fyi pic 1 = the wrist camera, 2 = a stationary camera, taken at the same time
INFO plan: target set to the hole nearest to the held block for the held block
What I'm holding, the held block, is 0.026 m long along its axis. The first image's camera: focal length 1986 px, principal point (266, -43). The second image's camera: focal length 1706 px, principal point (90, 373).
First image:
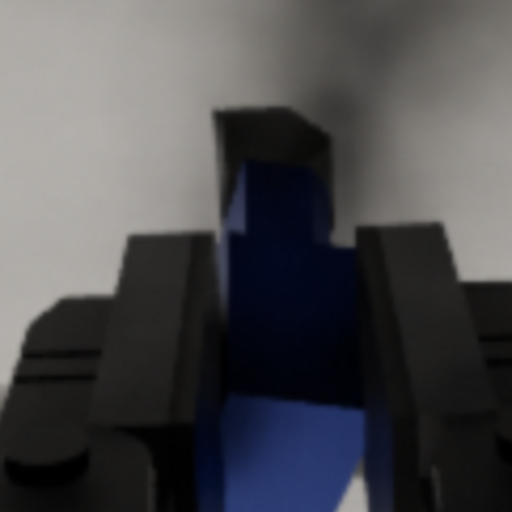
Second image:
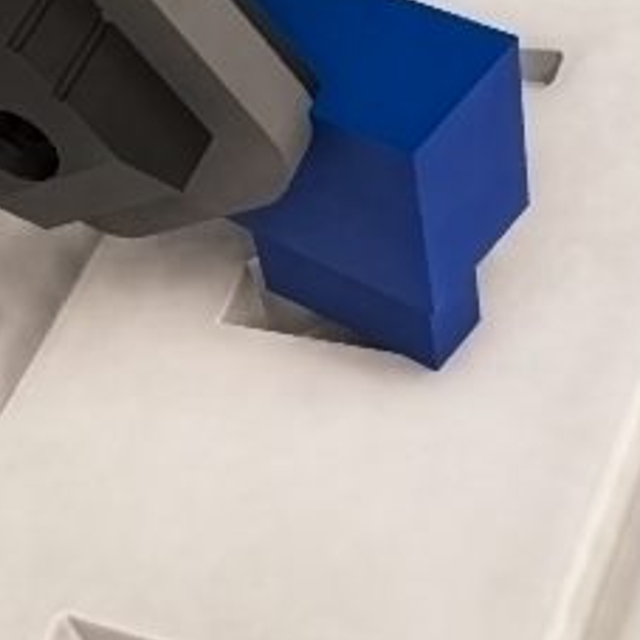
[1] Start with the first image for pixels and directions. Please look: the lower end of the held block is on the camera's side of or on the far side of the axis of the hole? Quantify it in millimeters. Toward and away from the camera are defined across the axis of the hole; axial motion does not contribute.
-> 3.6 mm to the far side

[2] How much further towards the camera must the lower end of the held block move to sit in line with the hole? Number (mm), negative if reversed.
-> 3.6

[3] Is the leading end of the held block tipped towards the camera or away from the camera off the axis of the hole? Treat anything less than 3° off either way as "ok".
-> towards

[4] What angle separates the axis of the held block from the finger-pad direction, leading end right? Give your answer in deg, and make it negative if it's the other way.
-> 0
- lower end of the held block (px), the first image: (268, 226)
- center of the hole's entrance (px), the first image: (274, 187)
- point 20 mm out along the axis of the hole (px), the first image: (278, 361)
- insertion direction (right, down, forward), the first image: [-0.01, -0.61, 0.79]
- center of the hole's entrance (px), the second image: (342, 291)
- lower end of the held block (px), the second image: (377, 294)
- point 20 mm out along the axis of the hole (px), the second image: (286, 110)
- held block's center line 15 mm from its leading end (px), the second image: (354, 161)
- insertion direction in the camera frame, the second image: [0.31, 0.62, 0.72]
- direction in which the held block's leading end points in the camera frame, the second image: [0.24, 0.60, 0.76]
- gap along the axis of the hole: 1.2 mm
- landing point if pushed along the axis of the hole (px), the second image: (380, 305)
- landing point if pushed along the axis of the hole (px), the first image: (268, 216)

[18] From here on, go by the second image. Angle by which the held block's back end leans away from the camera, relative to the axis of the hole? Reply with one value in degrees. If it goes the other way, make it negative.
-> -2

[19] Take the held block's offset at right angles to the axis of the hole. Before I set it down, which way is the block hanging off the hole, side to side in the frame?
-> Right
